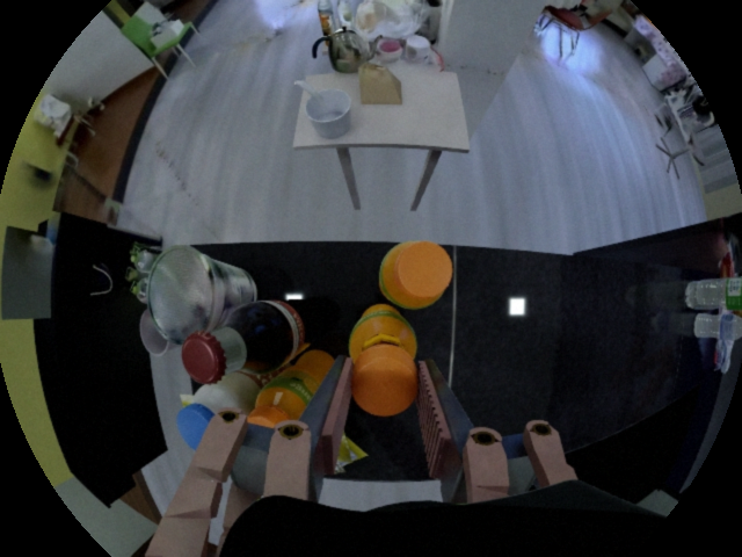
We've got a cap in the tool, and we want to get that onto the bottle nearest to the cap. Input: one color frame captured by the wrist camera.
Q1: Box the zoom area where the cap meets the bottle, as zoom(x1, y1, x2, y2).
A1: zoom(330, 310, 450, 430)
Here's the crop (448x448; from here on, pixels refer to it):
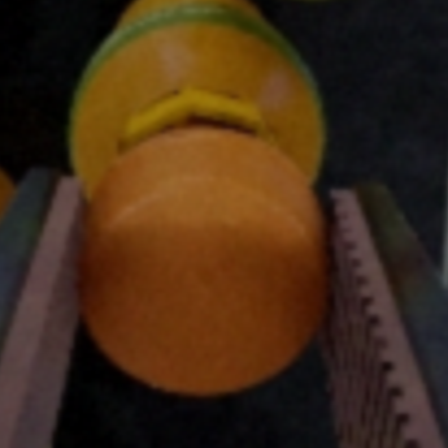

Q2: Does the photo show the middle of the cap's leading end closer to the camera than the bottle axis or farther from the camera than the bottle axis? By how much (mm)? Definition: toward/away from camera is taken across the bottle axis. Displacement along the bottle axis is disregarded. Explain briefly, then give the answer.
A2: Leading end at (202, 239), bottle at (200, 193)
Gap along the axis ≈ 9.0 mm
Pushed straight on, it lands at (201, 220)
Its miss has a component of 26.8 px farther from the camera
Scale that way ≈ 6.59 px/mm
Offset = 26.8 / 6.59 = 4.1 mm
Final answer: Farther, 4.1 mm

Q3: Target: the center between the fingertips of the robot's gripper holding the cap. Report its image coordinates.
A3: (202, 253)

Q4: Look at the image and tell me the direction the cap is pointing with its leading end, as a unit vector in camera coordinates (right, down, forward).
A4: [0.04, -0.04, 1.00]

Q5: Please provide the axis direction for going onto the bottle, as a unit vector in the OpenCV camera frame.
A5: [0.03, 0.05, 1.00]

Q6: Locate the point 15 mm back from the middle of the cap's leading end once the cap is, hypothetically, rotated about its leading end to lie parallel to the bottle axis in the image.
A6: (204, 276)
